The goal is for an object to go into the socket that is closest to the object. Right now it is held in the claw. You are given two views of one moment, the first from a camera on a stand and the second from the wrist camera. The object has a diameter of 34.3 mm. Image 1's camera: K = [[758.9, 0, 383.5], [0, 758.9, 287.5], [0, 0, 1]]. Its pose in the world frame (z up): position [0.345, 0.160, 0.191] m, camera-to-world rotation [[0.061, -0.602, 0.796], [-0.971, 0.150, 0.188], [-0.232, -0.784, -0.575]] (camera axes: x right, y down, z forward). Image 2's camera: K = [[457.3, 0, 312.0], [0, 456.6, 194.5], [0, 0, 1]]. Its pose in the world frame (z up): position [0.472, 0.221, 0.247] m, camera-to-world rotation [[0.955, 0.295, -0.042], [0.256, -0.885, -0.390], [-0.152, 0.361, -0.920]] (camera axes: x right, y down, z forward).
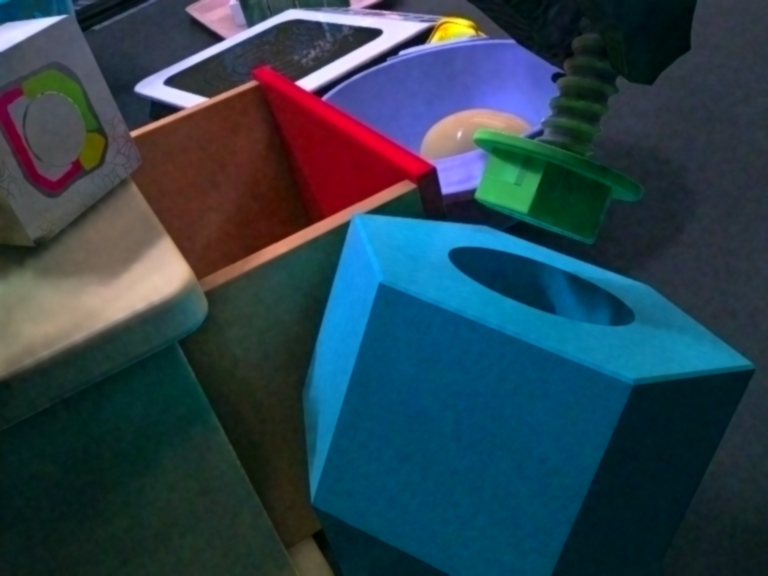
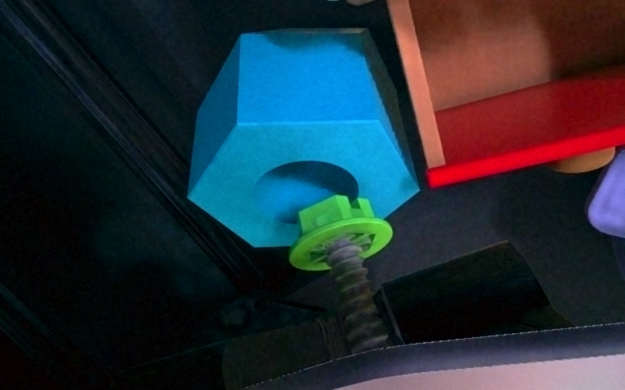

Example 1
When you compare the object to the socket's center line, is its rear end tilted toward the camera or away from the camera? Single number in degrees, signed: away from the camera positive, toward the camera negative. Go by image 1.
+12

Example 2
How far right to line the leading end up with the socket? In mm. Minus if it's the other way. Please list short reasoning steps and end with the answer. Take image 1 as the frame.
Leading end at [534, 222], socket at [540, 282]
Gap along the axis ≈ 9.7 mm
Pushed straight in, it lands at [517, 267]
Its miss has a component of 26.6 px left
Scale that way ≈ 5.15 px/mm
Offset = 26.6 / 5.15 = 5.2 mm
Answer: +5.2

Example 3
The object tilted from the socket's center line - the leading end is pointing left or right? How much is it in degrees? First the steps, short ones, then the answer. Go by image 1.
Leading end at [534, 222]
30 mm back along its center line: [591, 76]
If it were straight, that would be at [588, 70]
The difference has a component of 3.9 px right
At about 5.34 px/mm, that's 3.9 / 5.34 = 0.7 mm
Its rear end leans asin(0.7 / 30) = 1° that way, so its leading end points left
Answer: 1° left

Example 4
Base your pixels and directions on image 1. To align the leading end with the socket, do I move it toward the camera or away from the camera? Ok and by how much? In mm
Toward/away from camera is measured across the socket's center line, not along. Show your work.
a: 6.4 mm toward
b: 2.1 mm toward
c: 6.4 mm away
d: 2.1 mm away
Image 1: leading end at [534, 222], socket at [540, 282]
Image 2: leading end at [331, 214], socket at [305, 195]
Let g be the gap along the axis, d the offset away from image 1's camera, and s the offset to the right in image 1
s ≈ -5.2 mm
In image 1 it looks 10.9 mm out along the axis: 0.97 g + 0.23 d = 10.9
In image 2 it looks 8.1 mm across the axis (right is positive): 0.88 d - 0.47 s = 8.1
Solving: g = 9.7 mm, d = 6.4 mm
Answer: a

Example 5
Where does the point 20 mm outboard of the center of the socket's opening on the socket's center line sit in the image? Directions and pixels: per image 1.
[577, 184]

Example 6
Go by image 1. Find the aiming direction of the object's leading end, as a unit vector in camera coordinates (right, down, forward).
[-0.35, 0.93, 0.11]

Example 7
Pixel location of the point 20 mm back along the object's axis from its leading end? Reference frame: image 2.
[347, 269]

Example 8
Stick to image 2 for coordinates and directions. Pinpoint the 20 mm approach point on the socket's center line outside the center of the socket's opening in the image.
[309, 245]

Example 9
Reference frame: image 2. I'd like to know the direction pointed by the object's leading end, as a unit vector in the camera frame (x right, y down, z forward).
[-0.24, -0.84, 0.48]

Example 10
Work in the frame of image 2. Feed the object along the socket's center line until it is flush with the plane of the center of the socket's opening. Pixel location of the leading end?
[328, 191]

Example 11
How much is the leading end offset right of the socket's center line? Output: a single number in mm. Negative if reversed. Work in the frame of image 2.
+8.1

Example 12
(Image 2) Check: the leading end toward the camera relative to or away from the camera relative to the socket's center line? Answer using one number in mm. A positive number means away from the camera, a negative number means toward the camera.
-1.3

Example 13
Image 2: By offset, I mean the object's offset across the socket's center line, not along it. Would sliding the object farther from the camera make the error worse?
No
